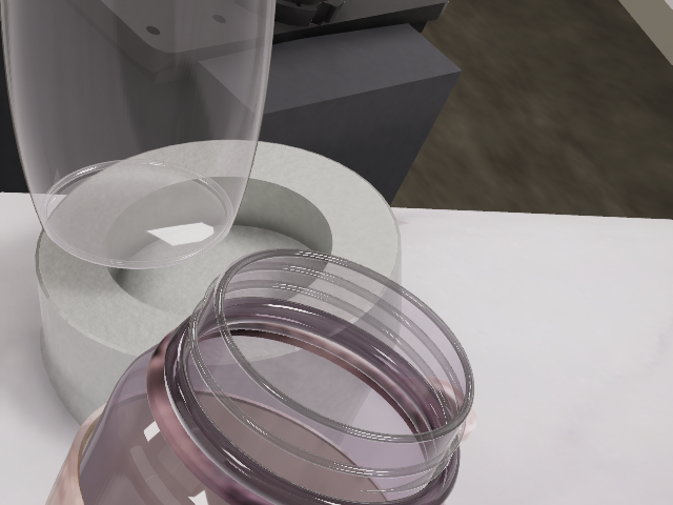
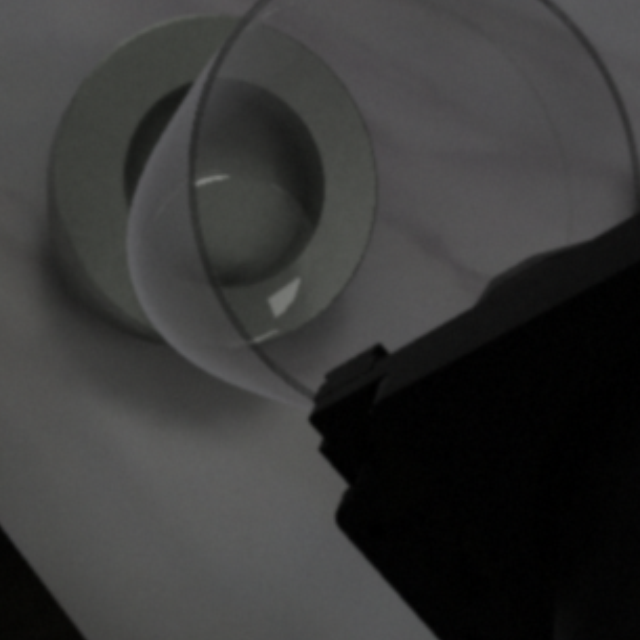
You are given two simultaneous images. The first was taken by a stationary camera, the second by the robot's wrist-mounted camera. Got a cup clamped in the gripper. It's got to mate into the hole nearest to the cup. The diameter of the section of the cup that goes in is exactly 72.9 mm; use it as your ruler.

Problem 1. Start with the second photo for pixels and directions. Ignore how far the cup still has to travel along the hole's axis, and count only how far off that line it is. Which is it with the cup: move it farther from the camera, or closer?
Move it farther from the camera, 7 mm.
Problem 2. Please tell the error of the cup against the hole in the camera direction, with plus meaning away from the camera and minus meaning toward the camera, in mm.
-7 mm
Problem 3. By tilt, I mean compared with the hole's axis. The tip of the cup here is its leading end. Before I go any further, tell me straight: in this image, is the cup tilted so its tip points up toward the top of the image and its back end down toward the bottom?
No
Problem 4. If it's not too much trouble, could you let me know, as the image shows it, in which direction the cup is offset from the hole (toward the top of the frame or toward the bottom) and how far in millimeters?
Toward the bottom of the frame, 26 mm
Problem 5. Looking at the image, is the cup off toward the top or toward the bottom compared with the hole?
It's off toward the bottom of the image.
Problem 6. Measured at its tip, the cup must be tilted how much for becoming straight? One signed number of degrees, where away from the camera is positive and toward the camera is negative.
-4°
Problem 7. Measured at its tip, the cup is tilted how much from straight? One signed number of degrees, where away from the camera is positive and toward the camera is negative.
+4°
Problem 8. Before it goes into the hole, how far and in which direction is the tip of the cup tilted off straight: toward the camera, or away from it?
4° away from the camera
